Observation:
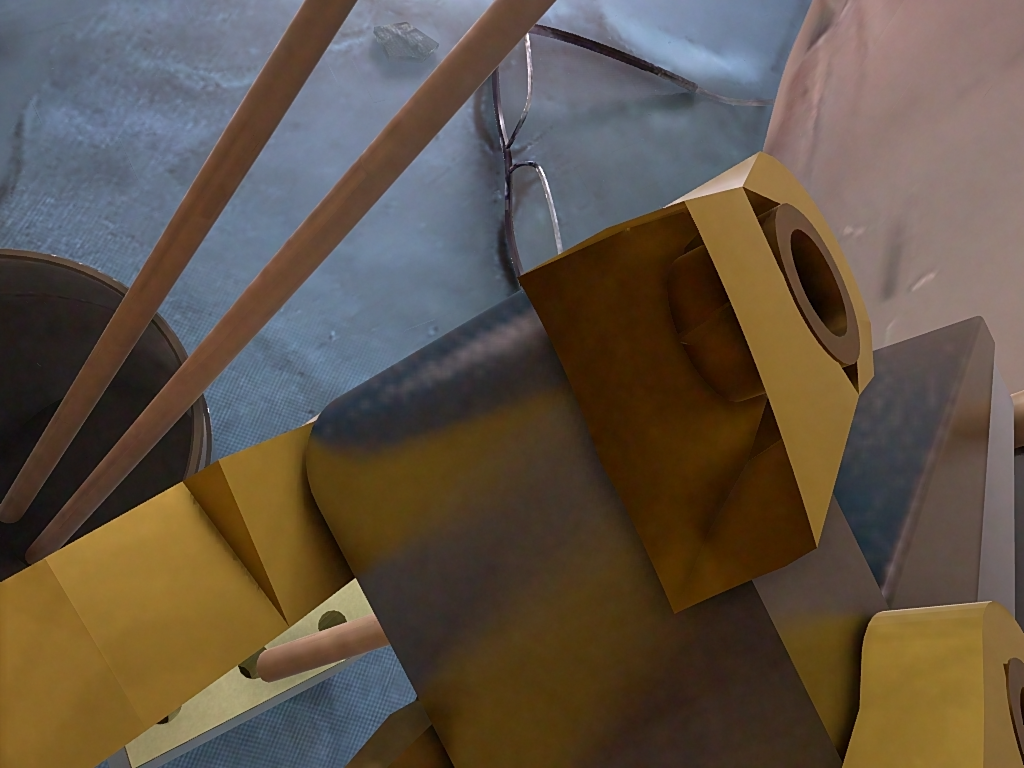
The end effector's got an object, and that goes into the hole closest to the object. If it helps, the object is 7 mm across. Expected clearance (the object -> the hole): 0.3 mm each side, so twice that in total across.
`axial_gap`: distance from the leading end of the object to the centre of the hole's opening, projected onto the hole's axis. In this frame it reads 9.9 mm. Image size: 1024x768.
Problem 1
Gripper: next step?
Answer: Swing the object's tail end 25 degrees left and 4 degrees down in the image, pivoting on its leading end. Shift the object 1 mm left and 3 mm up in the image. Then guide it straight in.
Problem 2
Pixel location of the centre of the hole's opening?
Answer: [255, 661]
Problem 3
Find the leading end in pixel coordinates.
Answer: [267, 666]
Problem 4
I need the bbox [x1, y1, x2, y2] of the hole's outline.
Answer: [238, 645, 271, 679]
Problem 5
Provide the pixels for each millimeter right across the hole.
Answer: 4.4
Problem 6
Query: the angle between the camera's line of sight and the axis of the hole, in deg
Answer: 16
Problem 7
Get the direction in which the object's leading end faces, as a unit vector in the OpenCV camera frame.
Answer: [-0.82, 0.40, 0.42]
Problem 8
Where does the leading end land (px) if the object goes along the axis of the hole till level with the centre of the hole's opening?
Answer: [257, 676]
